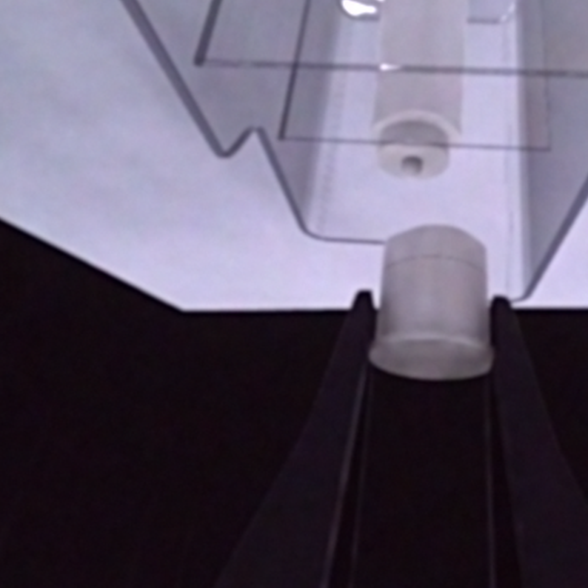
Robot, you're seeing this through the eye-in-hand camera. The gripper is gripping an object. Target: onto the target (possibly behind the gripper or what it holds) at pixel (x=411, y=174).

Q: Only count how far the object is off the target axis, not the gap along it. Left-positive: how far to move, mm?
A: 6.8 mm

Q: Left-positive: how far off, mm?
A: -6.8 mm

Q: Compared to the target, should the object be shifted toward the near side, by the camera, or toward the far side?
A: Toward the far side, 2.0 mm.

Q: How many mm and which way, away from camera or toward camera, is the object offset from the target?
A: 2.0 mm toward the camera.

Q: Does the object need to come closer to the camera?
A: No.

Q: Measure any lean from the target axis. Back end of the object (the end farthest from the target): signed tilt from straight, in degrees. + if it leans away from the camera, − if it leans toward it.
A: -6°

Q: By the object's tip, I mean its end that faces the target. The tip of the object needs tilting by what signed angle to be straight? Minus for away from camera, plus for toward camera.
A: +6°

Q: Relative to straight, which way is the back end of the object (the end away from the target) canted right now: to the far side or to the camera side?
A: Camera side
